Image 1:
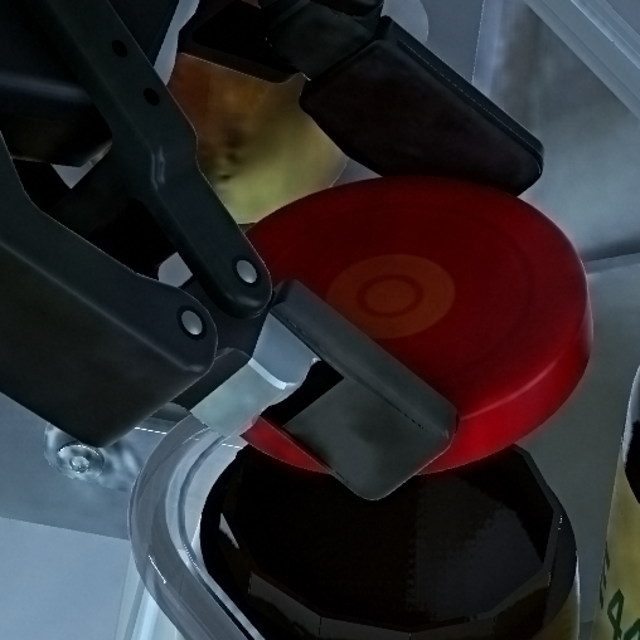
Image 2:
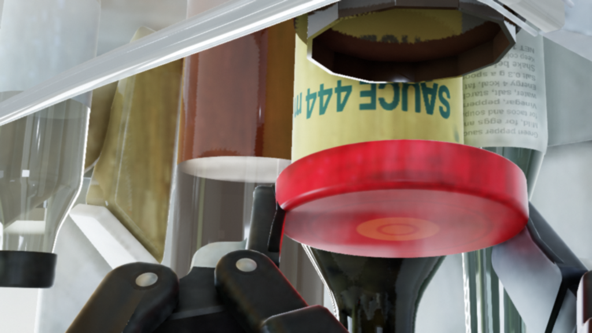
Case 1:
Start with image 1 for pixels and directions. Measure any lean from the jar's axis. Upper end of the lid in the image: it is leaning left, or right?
left
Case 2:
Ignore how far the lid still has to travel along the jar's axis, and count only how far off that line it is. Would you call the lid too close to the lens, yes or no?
Yes
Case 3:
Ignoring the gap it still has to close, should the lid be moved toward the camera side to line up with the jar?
No
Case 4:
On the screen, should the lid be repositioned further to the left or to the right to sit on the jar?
It should be repositioned further to the right.
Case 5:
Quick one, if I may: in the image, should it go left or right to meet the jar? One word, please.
right
